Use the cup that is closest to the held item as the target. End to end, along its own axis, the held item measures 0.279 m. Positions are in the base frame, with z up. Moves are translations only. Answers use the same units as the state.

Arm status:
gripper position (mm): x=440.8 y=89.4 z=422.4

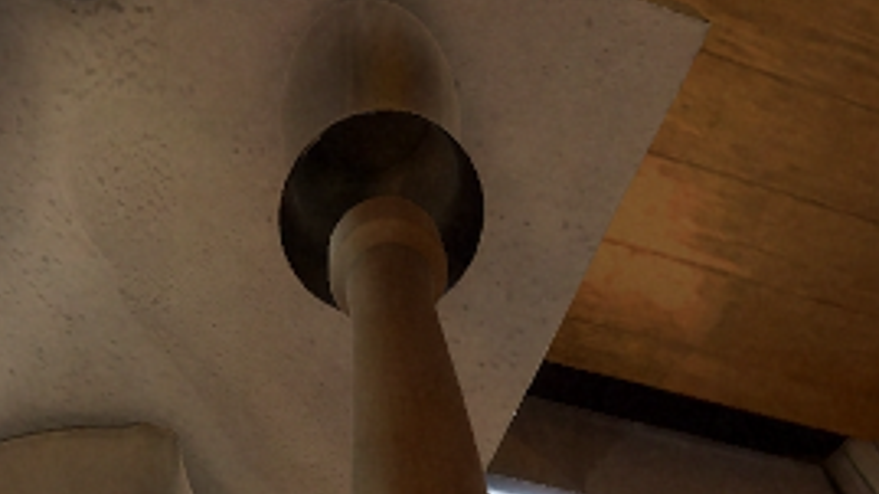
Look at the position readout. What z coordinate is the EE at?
422.4 mm
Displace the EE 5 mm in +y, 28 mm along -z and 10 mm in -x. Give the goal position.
x=430.8 y=94.4 z=394.4
